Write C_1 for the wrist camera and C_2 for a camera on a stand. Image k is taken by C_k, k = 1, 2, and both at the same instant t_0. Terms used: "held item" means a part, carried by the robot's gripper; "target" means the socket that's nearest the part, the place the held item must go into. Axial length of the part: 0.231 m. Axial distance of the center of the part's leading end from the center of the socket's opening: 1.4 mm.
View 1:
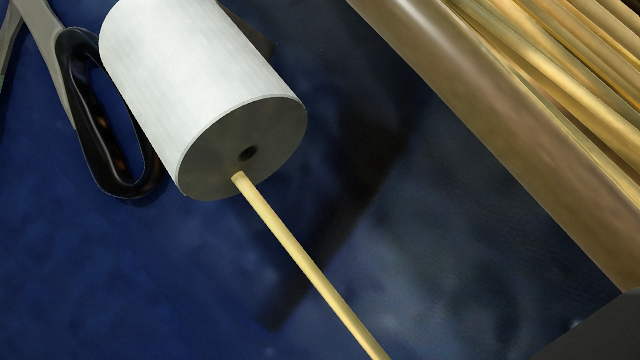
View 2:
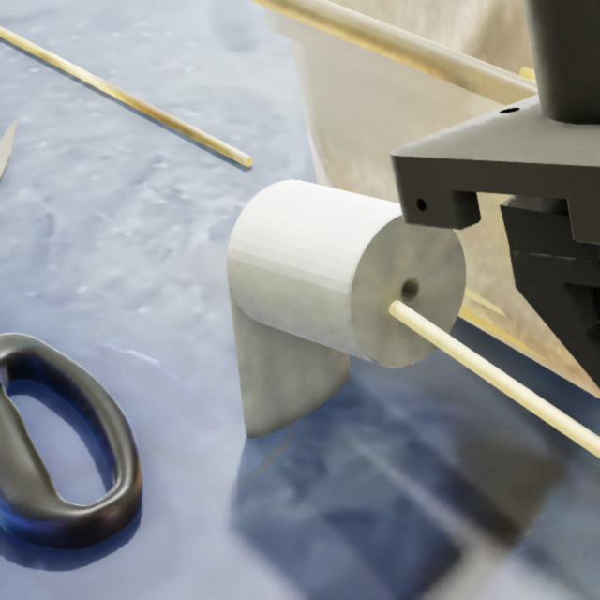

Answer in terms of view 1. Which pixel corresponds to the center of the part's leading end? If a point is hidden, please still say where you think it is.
[236, 174]
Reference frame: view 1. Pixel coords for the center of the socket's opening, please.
[248, 153]
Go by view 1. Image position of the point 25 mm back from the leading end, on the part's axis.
[293, 244]
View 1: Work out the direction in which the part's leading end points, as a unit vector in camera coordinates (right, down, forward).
[-0.64, -0.77, 0.07]
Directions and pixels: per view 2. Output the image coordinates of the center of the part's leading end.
[394, 307]
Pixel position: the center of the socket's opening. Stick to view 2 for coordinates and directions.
[409, 289]
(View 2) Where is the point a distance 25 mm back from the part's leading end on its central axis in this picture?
[466, 355]
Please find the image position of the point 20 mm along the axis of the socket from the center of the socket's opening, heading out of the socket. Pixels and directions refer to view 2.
[467, 306]
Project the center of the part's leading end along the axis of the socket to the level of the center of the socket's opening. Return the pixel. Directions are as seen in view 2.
[390, 306]
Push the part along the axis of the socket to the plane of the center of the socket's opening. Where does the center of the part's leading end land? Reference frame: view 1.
[233, 171]
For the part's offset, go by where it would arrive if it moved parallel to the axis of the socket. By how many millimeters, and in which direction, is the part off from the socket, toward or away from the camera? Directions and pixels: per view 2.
4.8 mm toward the camera
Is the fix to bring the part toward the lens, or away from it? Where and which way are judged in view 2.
Away from the lens, 4.8 mm.
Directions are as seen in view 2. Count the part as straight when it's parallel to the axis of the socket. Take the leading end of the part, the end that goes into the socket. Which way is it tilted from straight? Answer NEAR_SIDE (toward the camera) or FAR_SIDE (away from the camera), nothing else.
NEAR_SIDE
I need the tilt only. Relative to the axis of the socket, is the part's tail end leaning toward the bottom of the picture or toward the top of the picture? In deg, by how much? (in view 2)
14° down
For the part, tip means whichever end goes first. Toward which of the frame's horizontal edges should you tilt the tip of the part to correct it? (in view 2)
Toward the bottom edge
